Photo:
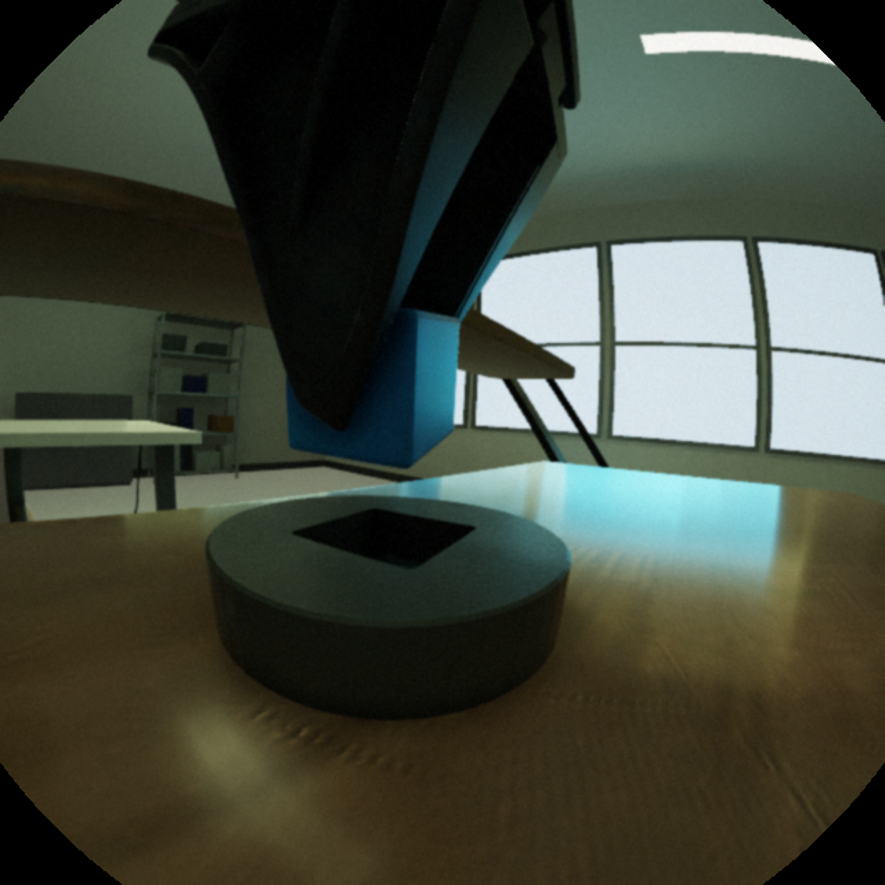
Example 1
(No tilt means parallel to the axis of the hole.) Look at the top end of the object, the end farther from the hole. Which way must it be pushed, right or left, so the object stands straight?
Right
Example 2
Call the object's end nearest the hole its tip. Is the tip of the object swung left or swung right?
It's swung right.
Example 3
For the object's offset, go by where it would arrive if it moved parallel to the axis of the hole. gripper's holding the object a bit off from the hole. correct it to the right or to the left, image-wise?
to the right
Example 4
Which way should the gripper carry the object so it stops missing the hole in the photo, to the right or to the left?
It should carry it to the right.
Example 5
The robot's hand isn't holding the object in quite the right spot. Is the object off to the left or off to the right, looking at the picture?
It's off to the left.
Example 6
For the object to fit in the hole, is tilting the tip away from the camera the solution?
No
